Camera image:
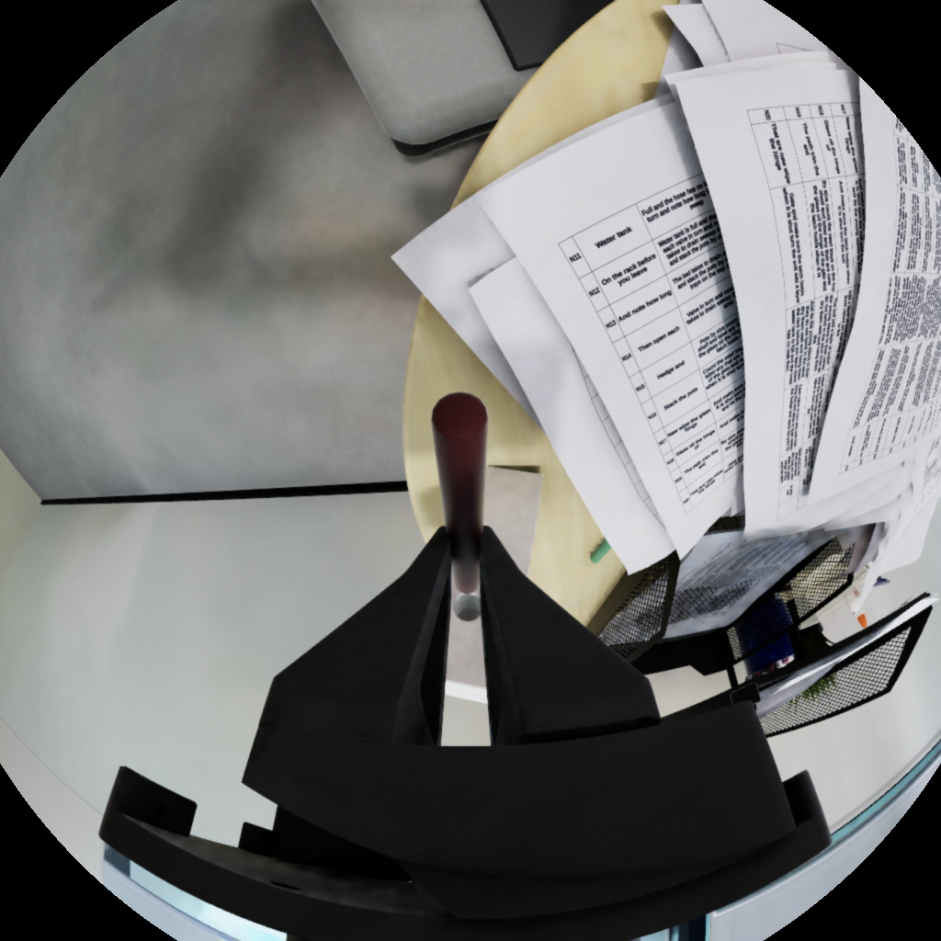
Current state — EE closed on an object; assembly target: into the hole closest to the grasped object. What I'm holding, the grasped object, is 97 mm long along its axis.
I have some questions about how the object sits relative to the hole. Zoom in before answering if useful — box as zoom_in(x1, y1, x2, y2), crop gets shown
zoom_in(390, 500, 540, 650)
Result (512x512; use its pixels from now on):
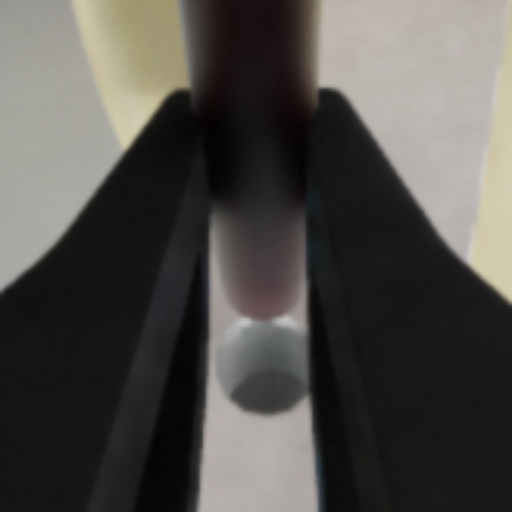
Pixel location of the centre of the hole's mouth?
x=266, y=362
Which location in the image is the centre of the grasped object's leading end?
x=263, y=277
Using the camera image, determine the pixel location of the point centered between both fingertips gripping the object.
x=256, y=140
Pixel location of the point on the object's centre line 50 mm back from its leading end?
x=254, y=89
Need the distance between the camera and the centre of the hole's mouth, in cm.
16.7 cm
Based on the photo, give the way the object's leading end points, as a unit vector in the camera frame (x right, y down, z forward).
[0.01, 0.57, 0.82]
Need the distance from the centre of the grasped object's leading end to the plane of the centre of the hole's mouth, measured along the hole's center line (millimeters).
15 mm
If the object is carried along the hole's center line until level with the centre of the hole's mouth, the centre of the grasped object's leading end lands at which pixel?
x=268, y=332
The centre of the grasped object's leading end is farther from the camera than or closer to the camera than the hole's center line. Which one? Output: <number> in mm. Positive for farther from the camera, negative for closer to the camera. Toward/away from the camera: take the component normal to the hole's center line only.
4
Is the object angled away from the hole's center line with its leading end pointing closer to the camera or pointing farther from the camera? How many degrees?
Farther, 9.4 degrees
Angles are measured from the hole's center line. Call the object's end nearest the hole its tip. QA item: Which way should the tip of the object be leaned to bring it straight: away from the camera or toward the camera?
The tip should be leaned 9.4° toward the camera.
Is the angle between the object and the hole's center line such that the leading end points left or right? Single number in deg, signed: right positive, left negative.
-0.7
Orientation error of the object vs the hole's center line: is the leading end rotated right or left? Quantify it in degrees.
Left, 0.7 degrees
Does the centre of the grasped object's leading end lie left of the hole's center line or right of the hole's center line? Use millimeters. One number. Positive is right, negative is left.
1
